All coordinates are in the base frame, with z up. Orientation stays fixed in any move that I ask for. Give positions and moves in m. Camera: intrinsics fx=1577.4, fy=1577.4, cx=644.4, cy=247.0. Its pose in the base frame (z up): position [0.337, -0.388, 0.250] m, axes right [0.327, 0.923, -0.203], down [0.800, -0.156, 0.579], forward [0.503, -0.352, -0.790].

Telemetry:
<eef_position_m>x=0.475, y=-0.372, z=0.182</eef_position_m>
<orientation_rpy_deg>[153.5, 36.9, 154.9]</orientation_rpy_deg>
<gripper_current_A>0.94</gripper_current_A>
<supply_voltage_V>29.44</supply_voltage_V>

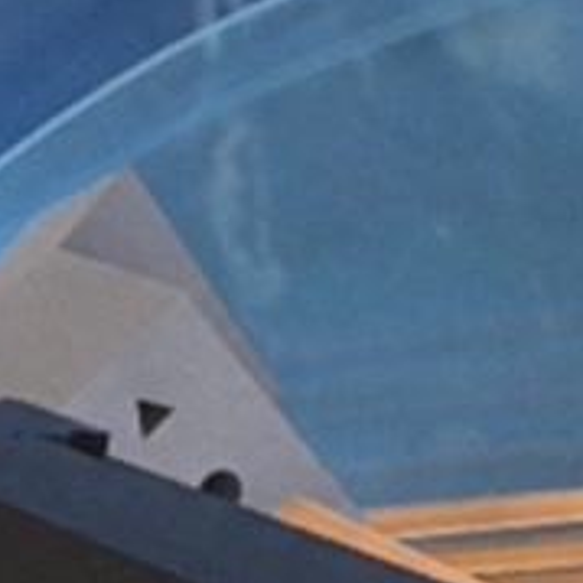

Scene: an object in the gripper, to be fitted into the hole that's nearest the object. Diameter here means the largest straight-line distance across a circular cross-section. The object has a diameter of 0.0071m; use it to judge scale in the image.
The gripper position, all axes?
x=0.475, y=-0.372, z=0.182
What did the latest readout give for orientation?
[153.5, 36.9, 154.9]
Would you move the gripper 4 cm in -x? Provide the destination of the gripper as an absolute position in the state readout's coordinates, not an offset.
x=0.435, y=-0.372, z=0.182
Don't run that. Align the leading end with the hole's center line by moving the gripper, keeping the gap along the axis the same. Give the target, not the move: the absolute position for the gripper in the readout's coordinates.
x=0.473, y=-0.373, z=0.184
